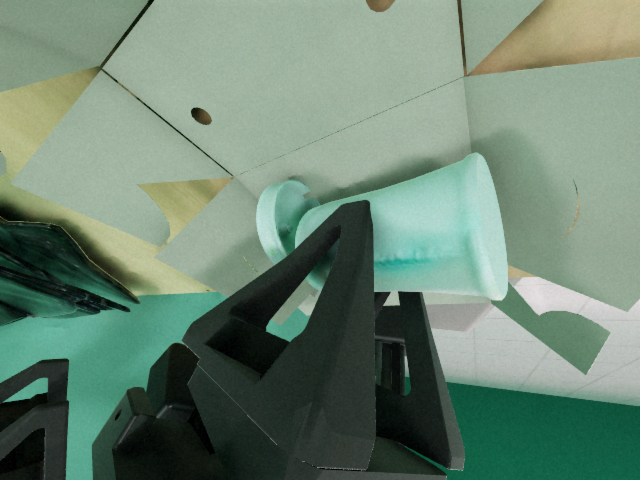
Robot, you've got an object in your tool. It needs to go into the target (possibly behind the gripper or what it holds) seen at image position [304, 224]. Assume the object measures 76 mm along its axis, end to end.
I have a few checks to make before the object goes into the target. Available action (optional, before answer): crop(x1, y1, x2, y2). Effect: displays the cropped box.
crop(150, 60, 520, 430)
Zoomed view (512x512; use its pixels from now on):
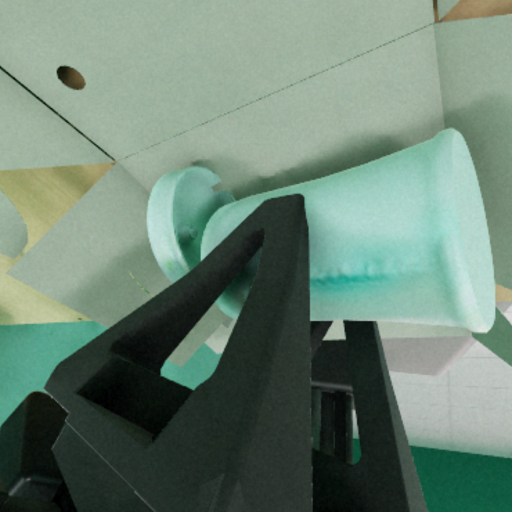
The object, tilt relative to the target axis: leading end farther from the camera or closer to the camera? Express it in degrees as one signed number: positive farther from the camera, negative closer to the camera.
12
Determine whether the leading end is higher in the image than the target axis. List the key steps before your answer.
Leading end at [244, 261], target at [213, 227]
Gap along the axis ≈ 9.8 mm
Pushed straight in, it lands at [224, 264]
Its miss has a component of 38.3 px down in the image
Scale that way ≈ 2.44 px/mm
Offset = 38.3 / 2.44 = 15.7 mm
=> no
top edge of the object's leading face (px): [233, 203]
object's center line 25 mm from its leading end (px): [298, 253]
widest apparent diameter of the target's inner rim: 120 px
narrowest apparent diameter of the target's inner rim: 66 px
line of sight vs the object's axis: 49 deg
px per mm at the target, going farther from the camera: 1.3
